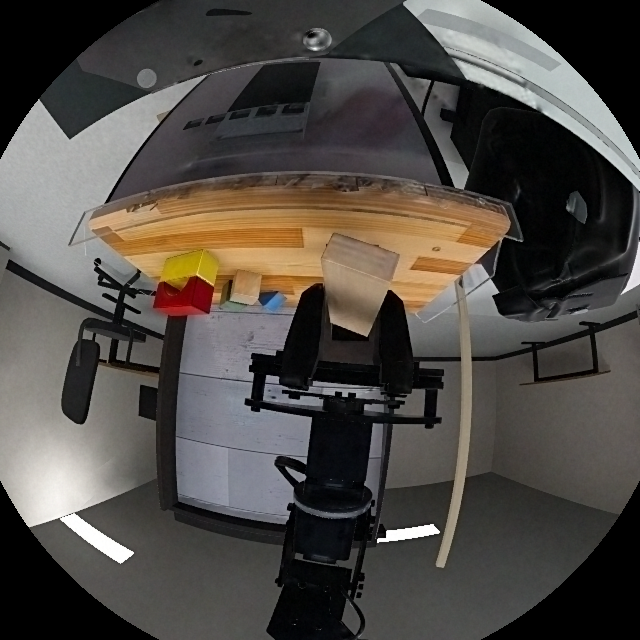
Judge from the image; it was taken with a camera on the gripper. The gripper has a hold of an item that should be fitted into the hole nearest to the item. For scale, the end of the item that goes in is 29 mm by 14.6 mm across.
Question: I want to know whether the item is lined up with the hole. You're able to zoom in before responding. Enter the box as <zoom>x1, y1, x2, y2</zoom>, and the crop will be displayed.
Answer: <zoom>290, 260, 420, 390</zoom>
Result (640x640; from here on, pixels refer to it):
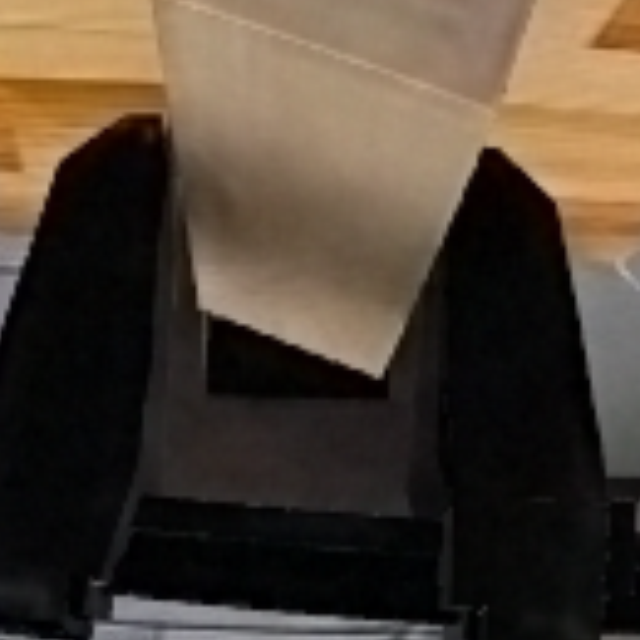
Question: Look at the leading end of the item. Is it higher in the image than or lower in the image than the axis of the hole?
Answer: higher
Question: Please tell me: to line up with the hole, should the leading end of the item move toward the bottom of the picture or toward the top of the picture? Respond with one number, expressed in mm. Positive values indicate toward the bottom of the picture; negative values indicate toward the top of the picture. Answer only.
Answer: 4.6
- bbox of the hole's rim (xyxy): [200, 293, 398, 400]
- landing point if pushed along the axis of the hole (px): [304, 317]
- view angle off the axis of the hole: 13 degrees
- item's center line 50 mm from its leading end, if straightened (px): [321, 177]
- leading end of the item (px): [306, 300]
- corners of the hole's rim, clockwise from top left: [203, 293], [398, 298], [398, 400], [200, 395]
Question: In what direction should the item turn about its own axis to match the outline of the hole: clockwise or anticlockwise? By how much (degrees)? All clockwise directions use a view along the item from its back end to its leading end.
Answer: anticlockwise, 21 degrees
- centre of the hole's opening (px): [300, 346]
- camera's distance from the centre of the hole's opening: 18.9 cm
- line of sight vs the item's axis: 15 degrees
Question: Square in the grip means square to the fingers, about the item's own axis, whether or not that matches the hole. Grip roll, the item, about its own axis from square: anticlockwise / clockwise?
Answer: clockwise
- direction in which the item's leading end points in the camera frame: [0.09, 0.27, 0.96]
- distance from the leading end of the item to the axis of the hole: 4.6 mm
